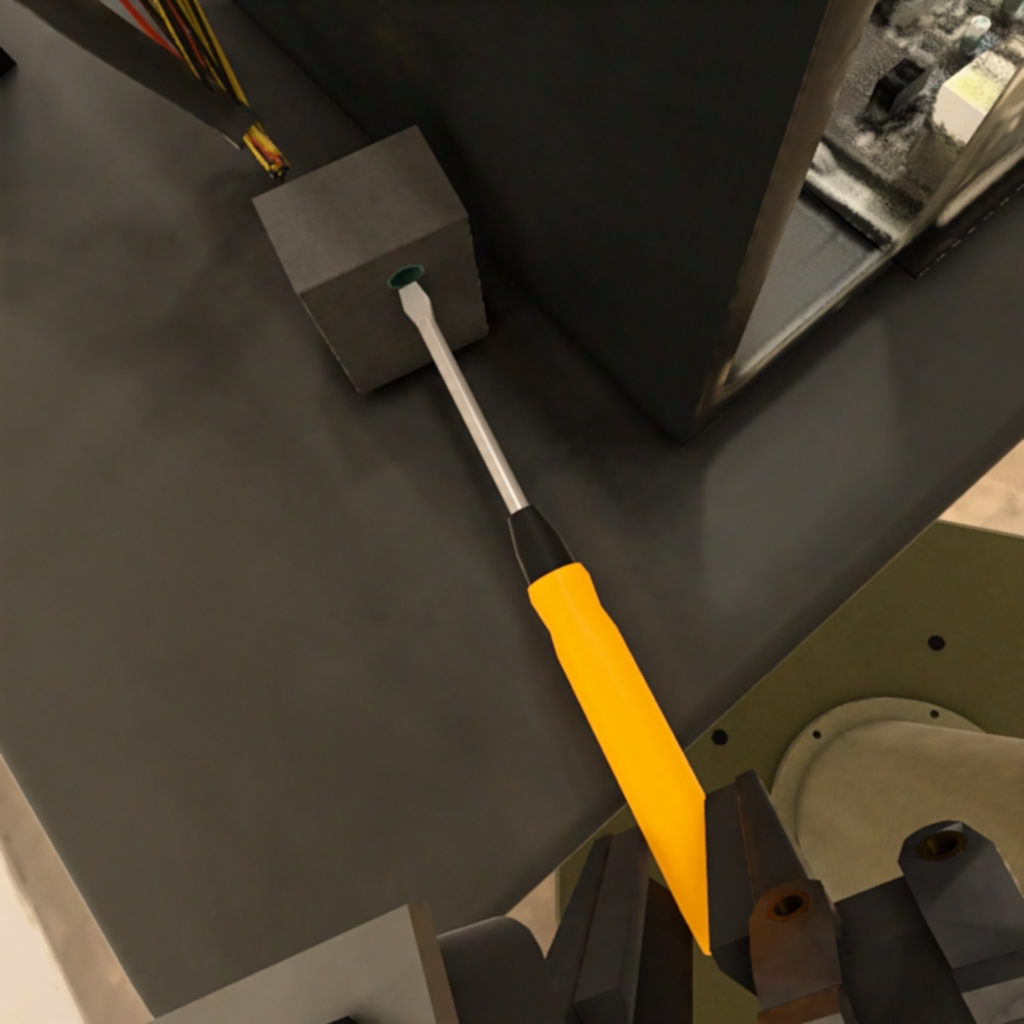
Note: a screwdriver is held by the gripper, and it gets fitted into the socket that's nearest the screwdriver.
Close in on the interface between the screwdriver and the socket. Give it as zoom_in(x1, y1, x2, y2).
zoom_in(350, 250, 470, 370)
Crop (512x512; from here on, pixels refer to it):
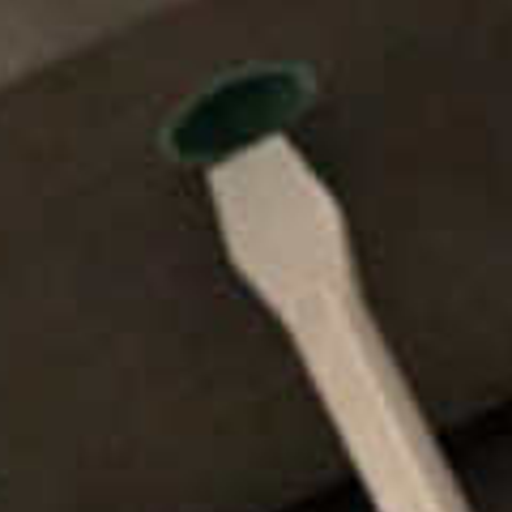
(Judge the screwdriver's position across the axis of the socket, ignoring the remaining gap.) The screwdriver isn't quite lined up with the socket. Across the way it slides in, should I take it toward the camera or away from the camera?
toward
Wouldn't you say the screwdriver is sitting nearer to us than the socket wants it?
No
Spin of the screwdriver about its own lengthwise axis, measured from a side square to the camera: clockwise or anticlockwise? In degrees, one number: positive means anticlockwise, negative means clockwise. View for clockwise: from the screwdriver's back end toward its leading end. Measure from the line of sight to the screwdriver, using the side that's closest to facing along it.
2
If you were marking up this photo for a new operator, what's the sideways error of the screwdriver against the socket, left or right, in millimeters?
Left, 0.9 mm
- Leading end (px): [245, 156]
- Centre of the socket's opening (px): [239, 113]
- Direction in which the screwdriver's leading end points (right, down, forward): [-0.43, -0.86, 0.29]
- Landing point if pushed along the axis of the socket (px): [233, 132]
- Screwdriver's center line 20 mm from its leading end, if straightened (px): [374, 400]
